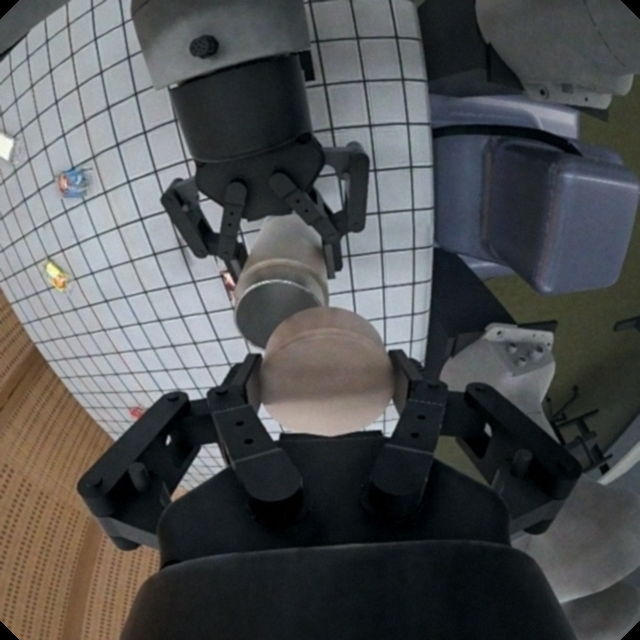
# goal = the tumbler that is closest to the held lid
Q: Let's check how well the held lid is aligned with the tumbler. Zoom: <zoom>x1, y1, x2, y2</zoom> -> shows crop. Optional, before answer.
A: <zoom>170, 180, 480, 490</zoom>
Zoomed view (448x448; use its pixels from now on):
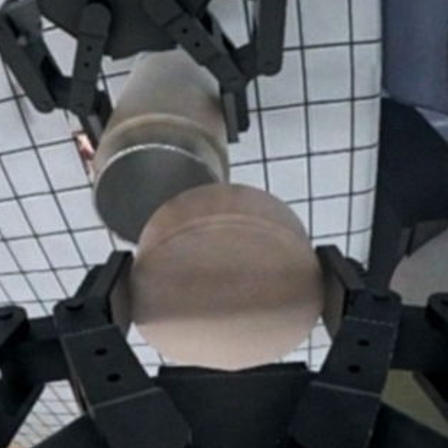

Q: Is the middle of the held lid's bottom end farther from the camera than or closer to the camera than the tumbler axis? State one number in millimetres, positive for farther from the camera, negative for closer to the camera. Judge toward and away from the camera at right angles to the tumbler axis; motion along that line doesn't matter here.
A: +1

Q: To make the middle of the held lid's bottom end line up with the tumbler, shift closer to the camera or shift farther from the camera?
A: Closer

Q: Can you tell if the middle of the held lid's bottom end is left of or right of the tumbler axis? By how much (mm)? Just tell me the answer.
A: Right, 27 mm

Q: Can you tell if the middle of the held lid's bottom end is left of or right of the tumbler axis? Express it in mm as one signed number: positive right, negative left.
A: +27

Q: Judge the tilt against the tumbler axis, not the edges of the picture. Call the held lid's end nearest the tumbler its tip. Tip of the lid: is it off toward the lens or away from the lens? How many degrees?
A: Away from the lens, 11°

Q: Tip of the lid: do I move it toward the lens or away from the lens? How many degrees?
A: Toward the lens, 11°

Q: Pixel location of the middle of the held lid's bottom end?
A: (224, 263)

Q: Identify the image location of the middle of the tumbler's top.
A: (157, 203)

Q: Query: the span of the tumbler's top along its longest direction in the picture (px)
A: 134 px

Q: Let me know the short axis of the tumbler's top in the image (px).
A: 107 px

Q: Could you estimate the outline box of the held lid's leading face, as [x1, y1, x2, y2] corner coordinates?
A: [137, 182, 310, 328]

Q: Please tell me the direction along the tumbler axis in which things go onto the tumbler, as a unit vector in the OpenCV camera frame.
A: [-0.03, -0.59, 0.80]

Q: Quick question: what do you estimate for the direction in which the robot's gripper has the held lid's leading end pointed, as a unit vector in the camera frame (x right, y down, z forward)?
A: [-0.01, -0.42, 0.91]

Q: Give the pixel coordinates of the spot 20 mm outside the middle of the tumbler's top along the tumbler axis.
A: (152, 234)

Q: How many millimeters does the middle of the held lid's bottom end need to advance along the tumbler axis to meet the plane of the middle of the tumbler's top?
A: 33 mm

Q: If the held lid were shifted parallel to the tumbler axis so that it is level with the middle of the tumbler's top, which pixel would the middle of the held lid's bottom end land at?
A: (221, 208)

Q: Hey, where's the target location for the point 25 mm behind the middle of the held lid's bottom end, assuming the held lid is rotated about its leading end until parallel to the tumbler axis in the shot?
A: (227, 317)
